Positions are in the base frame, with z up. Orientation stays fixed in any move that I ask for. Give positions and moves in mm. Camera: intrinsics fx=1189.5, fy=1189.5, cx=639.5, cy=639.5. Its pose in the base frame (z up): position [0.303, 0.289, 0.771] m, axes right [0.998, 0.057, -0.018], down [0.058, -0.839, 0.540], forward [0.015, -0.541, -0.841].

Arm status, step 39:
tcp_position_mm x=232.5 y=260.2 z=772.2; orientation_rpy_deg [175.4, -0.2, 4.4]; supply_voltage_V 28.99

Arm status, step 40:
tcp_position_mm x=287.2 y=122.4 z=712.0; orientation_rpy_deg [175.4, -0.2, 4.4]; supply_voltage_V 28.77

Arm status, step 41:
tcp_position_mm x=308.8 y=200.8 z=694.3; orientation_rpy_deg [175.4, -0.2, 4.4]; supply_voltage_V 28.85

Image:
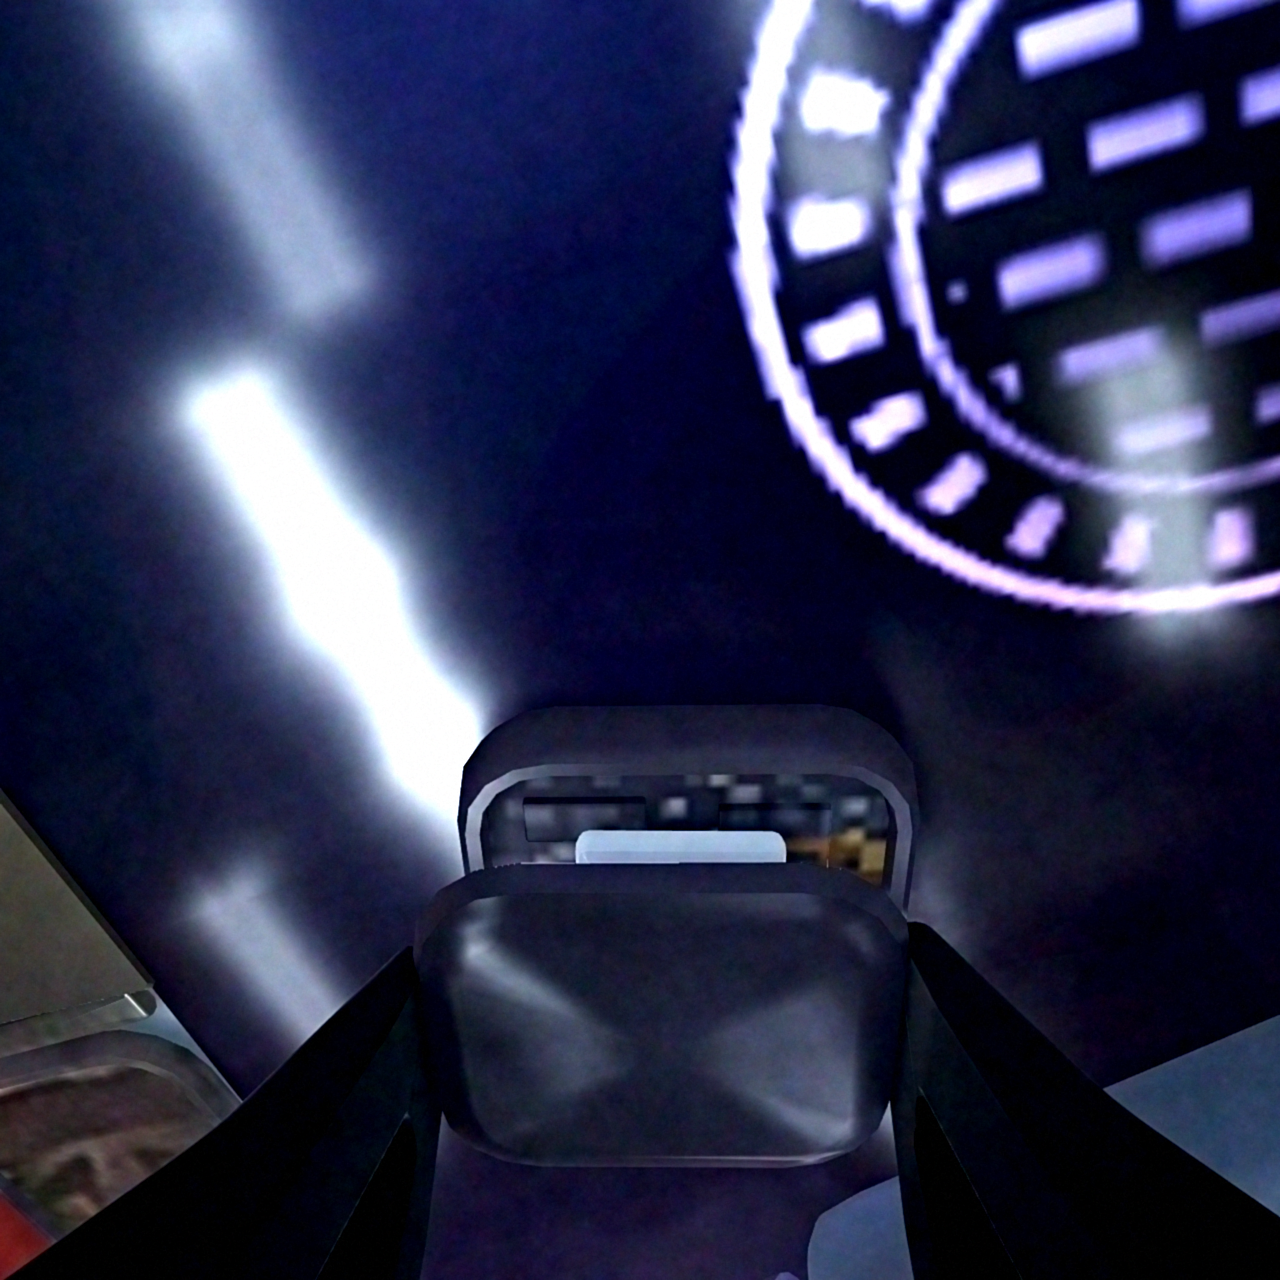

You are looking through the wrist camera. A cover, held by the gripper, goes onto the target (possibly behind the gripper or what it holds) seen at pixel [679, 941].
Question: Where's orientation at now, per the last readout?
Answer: [175.4, -0.2, 4.4]

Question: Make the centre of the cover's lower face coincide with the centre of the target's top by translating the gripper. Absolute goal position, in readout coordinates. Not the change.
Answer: x=310.7 y=198.4 z=683.5
